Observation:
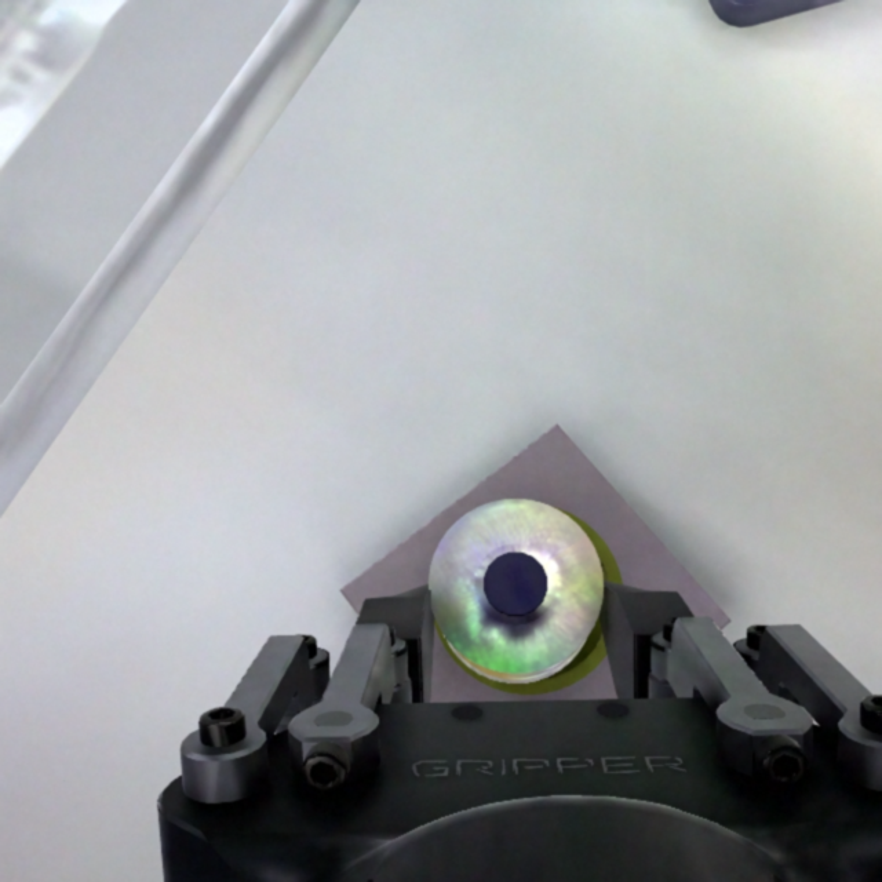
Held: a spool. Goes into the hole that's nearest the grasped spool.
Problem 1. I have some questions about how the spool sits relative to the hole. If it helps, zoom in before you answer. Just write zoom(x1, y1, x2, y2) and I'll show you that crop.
zoom(370, 420, 730, 780)
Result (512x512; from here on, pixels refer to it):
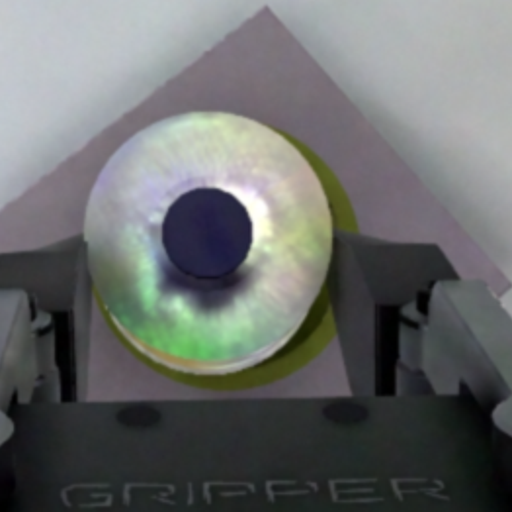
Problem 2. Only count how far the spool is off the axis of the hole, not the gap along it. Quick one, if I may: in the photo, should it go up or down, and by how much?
Up, 3.5 mm
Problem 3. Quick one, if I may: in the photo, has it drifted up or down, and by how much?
Down, 3.5 mm
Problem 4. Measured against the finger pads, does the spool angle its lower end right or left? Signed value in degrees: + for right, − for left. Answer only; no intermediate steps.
1
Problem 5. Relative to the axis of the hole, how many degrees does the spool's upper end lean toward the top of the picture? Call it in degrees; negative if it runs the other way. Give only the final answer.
-1
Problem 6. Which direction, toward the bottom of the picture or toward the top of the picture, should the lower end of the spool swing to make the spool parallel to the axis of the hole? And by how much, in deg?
Down, 1°
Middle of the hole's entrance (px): [223, 249]
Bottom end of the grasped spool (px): [207, 261]
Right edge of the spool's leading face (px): [318, 259]
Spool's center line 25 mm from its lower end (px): [207, 236]
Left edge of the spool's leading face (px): [96, 262]
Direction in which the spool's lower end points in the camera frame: [0.07, 0.31, 0.95]
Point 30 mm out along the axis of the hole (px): [226, 214]
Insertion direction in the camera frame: [0.06, 0.33, 0.94]
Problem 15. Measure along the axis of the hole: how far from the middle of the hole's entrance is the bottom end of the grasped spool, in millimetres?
Unclear from nearly end-on: about 0 to 27 mm. A side view would settle it.
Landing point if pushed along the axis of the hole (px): [206, 269]
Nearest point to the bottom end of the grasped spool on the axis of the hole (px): [224, 240]
